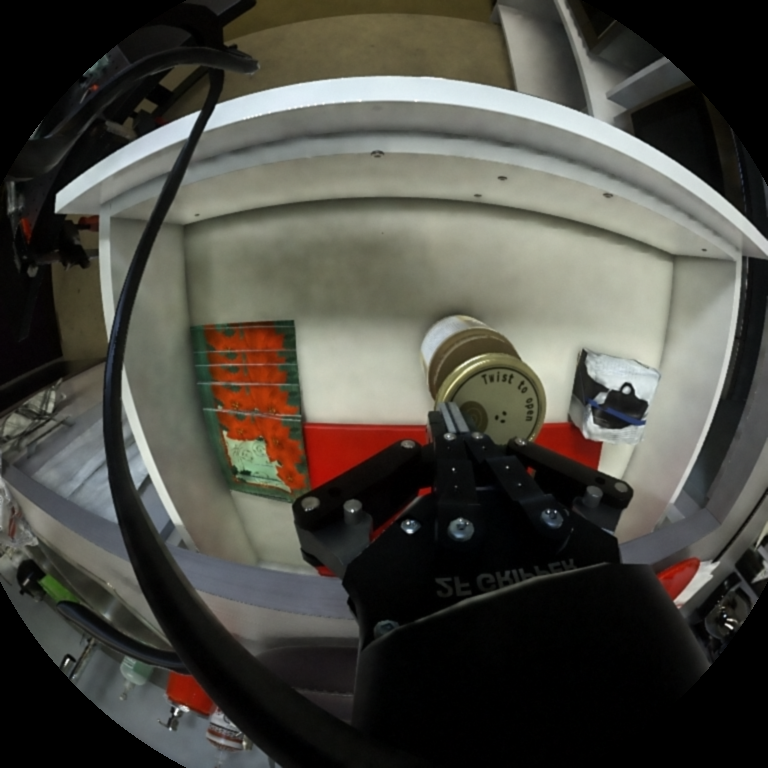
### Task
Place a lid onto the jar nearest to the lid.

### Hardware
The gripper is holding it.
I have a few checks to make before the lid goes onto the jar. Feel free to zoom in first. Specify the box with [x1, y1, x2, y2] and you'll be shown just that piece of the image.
[380, 280, 610, 510]
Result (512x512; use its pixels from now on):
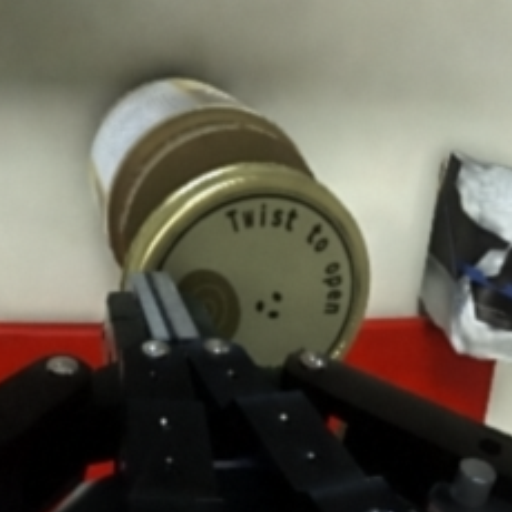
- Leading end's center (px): (246, 292)
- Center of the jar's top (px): (228, 233)
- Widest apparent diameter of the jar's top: 209 px
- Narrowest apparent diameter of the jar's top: 187 px
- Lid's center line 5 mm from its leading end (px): (252, 298)
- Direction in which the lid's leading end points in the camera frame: [0.01, -0.27, 0.96]
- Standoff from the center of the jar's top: 27.4 mm
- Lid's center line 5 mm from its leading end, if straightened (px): (252, 300)
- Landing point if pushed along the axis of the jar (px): (220, 253)

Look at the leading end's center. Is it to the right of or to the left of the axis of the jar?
Left

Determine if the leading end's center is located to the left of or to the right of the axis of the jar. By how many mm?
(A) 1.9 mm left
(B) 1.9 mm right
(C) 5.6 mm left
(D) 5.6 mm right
A

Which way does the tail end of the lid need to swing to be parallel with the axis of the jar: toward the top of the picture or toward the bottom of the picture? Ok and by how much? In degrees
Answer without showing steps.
Down, 5.4 deg

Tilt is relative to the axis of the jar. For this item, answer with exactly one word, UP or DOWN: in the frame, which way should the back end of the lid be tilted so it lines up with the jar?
DOWN

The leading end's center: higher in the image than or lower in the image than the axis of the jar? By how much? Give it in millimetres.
Lower, 7.0 mm

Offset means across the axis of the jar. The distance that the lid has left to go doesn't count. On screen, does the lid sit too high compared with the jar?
No
